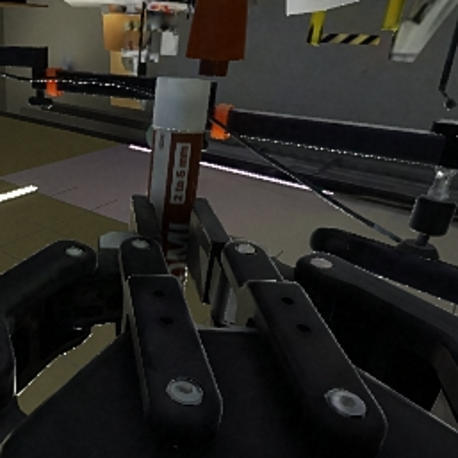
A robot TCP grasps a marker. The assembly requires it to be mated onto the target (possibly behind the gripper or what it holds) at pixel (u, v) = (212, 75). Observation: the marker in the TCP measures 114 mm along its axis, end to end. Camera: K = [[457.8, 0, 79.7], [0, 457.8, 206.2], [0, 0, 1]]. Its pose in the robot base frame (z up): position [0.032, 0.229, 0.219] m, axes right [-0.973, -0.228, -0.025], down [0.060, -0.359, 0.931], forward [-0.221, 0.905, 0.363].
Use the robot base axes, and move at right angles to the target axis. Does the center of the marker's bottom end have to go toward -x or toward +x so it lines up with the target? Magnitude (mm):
-x, 7.9 mm
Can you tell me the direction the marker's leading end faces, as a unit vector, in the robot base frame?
[-0.05, 0.09, -1.00]
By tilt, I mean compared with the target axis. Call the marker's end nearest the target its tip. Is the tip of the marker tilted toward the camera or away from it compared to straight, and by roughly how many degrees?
Away from the camera, 6°
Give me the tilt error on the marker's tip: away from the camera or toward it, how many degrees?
Away from the camera, 6°
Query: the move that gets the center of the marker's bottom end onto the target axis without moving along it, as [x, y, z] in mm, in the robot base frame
[-7.9, -4.4, 0.0]
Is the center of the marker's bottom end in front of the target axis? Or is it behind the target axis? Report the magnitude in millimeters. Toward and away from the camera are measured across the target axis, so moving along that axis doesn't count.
Can't tell exactly from this view: somewhere between 4.0 mm in front and 23.0 mm behind. I'd look again from closer, or from another side.
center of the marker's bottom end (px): (183, 78)
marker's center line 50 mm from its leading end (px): (168, 220)
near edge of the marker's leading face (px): (183, 77)
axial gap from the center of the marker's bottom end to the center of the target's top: 1.4 mm
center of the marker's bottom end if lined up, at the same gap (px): (211, 79)
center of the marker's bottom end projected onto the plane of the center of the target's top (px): (184, 73)
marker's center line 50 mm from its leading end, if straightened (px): (169, 216)
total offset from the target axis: 9.1 mm
